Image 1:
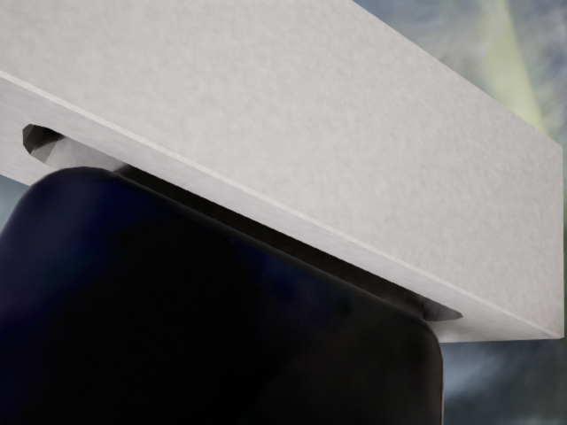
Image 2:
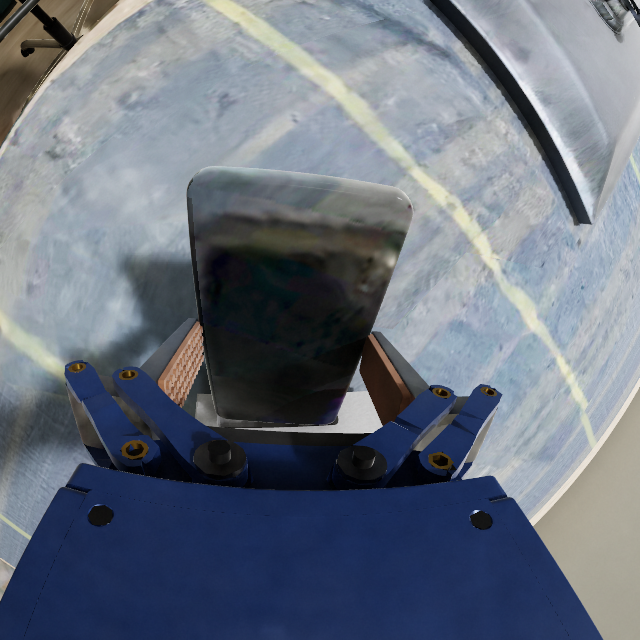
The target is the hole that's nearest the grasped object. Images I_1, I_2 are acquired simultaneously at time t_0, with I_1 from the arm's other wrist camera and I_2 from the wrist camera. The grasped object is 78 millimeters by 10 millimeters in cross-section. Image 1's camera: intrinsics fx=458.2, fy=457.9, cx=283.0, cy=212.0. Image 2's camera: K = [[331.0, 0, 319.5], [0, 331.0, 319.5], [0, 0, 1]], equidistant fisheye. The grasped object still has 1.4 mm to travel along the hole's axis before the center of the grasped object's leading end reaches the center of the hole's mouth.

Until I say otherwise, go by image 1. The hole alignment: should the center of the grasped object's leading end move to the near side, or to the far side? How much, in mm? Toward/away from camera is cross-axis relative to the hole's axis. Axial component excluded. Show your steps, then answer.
Image 1: leading end at (280, 257), hole at (271, 245)
Image 2: leading end at (275, 418), hole at (278, 418)
Let g be the gap along the axis, d the offset away from image 1's camera, and s the offset to the right in image 1
s ≈ 2.0 mm
In image 1 it looks 1.6 mm out along the axis: 0.94 g + 0.34 d = 1.6
In image 2 it looks -2.1 mm across the axis (right is positive): -0.54 d - 0.84 s = -2.1
Solving: g = 1.4 mm, d = 0.8 mm
=> Near side, 0.8 mm
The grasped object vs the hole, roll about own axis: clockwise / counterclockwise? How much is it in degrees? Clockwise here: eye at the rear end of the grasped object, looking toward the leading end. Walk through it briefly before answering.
Across its leading end, its midline runs from (78, 163) to (418, 321)
Matched to the hole, that would run from (73, 172) to (432, 319)
So it's rolled about 6° clockwise
=> Clockwise, 6°
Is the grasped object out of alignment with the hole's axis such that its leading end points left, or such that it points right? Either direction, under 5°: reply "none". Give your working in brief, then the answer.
Leading end at (280, 257)
20 mm back along its center line: (254, 378)
If it were straight, that would be at (248, 377)
The difference has a component of 6.0 px right
At about 6.6 px/mm, that's 6.0 / 6.6 = 0.9 mm
Its rear end leans asin(0.9 / 20) = 3° that way, so its leading end points left
=> none
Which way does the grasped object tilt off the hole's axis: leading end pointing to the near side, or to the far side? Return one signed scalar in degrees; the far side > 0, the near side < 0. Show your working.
If it were straight, the grasped object would be seen about 71° from end-on
It's seen about 67° from end-on
Its rear end leans 71 - 67 = 4° to the near side, so its leading end points to the far side
=> +4
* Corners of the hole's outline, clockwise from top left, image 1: (21, 116), (472, 318), (421, 322), (23, 154)
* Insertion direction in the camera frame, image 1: [0.24, -0.88, 0.41]
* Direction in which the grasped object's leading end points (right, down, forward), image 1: [0.19, -0.86, 0.47]
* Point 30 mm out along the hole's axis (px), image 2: (281, 392)
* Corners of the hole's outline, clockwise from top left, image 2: (217, 410), (336, 408), (339, 424), (216, 427)
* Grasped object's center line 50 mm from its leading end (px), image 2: (279, 374)
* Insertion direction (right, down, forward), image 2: [-0.16, 0.76, 0.63]
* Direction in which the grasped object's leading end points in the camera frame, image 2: [-0.15, 0.70, 0.70]
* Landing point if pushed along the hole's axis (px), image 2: (275, 419)
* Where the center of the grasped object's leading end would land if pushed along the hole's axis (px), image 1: (282, 249)
